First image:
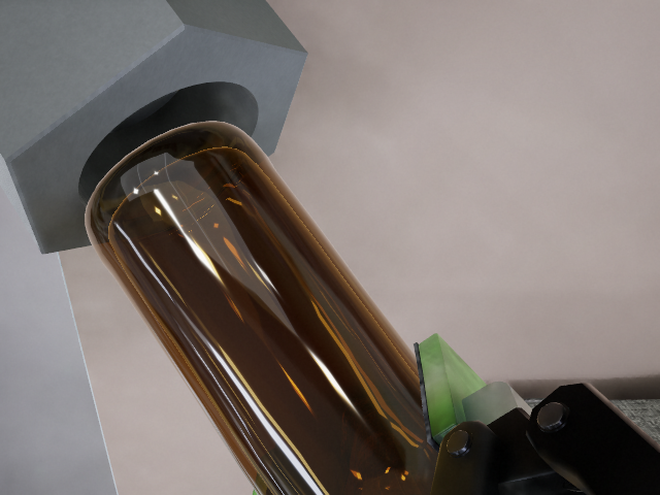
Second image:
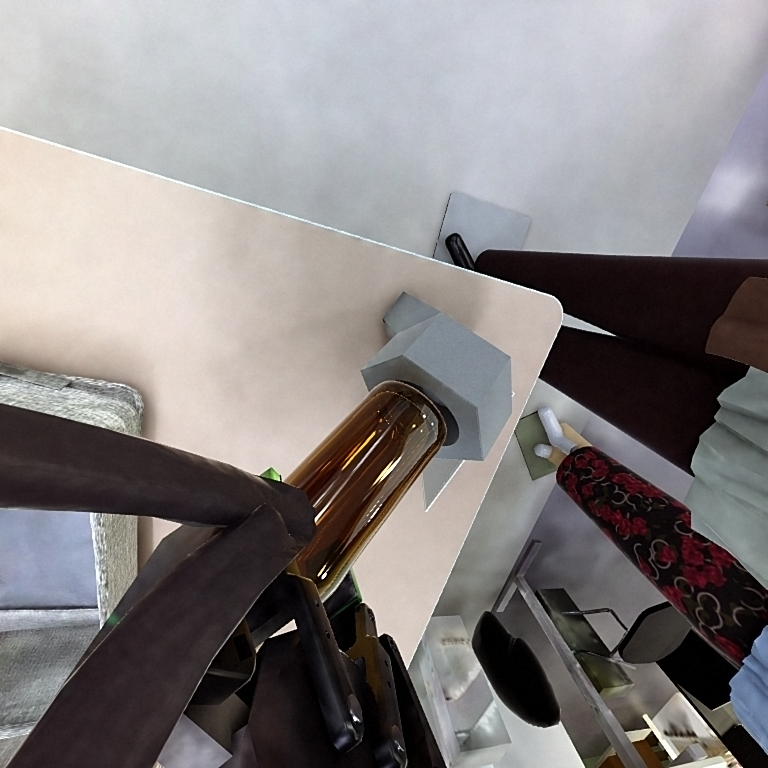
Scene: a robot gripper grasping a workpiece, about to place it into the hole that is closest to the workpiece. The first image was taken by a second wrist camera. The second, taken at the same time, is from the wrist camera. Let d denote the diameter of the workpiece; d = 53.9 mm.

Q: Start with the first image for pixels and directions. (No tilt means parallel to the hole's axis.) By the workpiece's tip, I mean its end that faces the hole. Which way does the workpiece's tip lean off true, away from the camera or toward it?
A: Toward

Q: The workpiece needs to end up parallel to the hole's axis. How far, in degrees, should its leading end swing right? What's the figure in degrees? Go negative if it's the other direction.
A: 1

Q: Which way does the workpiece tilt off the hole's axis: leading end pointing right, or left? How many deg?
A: 1° left

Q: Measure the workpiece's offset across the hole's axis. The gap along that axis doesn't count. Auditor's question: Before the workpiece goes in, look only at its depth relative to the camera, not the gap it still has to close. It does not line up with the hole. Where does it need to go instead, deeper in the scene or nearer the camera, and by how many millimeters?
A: Nearer the camera, 2.4 mm

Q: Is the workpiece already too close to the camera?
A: No
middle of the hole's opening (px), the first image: (175, 155)
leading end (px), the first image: (164, 176)
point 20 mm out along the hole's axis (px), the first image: (213, 210)
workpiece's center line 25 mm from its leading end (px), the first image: (213, 245)
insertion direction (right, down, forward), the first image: [-0.58, -0.79, 0.20]
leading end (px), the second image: (413, 409)
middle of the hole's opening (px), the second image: (418, 414)
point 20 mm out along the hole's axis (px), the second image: (400, 437)
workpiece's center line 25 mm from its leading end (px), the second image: (388, 438)
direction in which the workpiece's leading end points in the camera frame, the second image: [0.62, -0.64, 0.46]
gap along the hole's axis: 0.0024 m
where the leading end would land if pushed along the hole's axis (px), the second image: (415, 407)
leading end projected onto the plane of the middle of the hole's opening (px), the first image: (160, 170)
